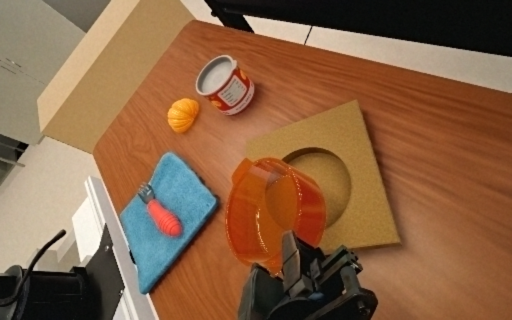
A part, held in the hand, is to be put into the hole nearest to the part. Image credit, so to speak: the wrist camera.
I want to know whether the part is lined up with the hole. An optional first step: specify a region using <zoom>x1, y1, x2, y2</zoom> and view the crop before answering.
<zoom>180, 60, 440, 320</zoom>
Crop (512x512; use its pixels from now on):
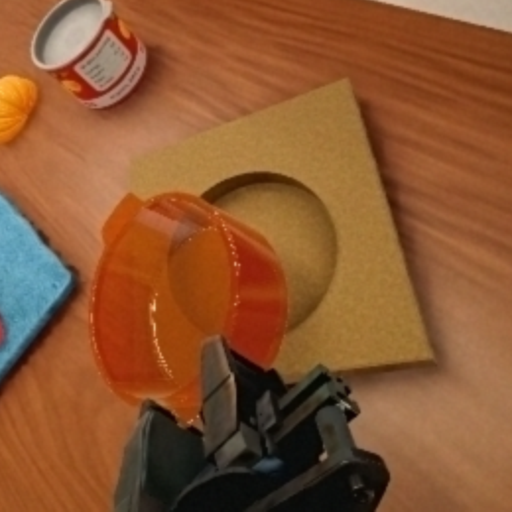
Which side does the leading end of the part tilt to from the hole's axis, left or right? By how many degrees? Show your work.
Leading end at (213, 307)
30 mm back along its center line: (165, 296)
If it were straight, that would be at (181, 291)
The difference has a component of 17.0 px left
At about 2.14 px/mm, that's 17.0 / 2.14 = 7.9 mm
Its back end leans asin(7.9 / 30) = 15° that way, so its leading end points right
So: Right, 15°
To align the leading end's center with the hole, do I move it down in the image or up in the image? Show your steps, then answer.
Leading end at (213, 307), hole at (244, 252)
Gap along the axis ≈ 13.1 mm
Pushed straight in, it lands at (224, 313)
Its miss has a component of 57.2 px down in the image
Scale that way ≈ 2.02 px/mm
Offset = 57.2 / 2.02 = 28.3 mm
So: Up
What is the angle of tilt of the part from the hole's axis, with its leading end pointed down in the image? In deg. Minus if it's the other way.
-2
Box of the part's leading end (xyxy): [152, 221, 290, 403]
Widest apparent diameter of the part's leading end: 183 px
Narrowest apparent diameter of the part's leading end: 137 px
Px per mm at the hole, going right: 2.0
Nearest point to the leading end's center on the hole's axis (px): (234, 243)
